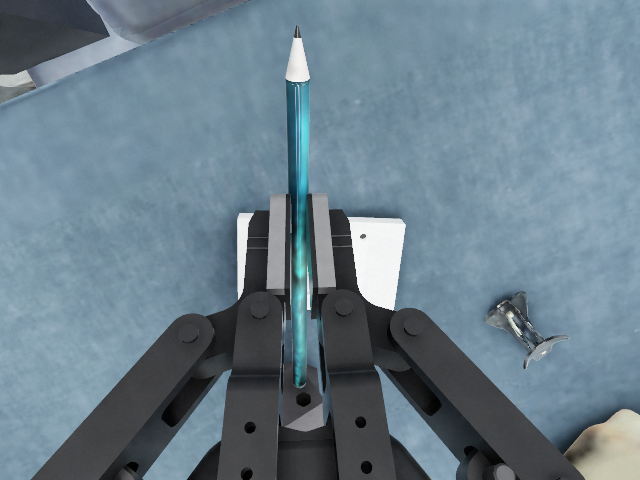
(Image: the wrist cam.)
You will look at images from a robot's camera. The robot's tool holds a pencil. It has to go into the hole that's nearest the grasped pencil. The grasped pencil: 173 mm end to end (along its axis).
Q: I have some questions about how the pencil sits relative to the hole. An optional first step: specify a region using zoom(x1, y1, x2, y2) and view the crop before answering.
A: zoom(230, 340, 330, 440)
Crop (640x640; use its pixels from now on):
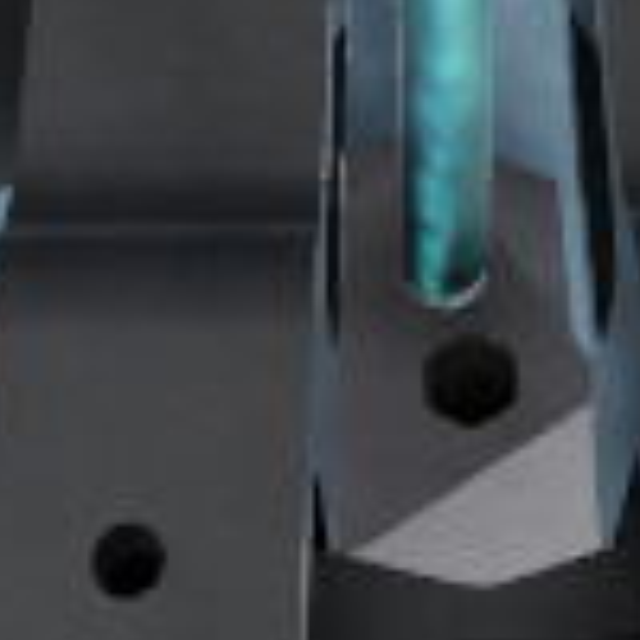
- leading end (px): (444, 277)
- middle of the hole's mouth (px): (470, 380)
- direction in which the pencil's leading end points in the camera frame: [-0.03, 0.76, 0.65]
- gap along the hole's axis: 3.1 mm
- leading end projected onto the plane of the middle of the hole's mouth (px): (445, 298)
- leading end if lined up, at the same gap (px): (470, 359)
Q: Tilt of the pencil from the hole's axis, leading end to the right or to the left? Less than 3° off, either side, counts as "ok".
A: ok
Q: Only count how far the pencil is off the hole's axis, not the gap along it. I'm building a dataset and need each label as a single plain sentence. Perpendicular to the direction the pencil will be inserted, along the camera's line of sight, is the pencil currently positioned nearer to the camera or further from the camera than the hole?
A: It is positioned further from the camera.
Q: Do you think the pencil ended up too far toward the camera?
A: No
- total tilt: 1°
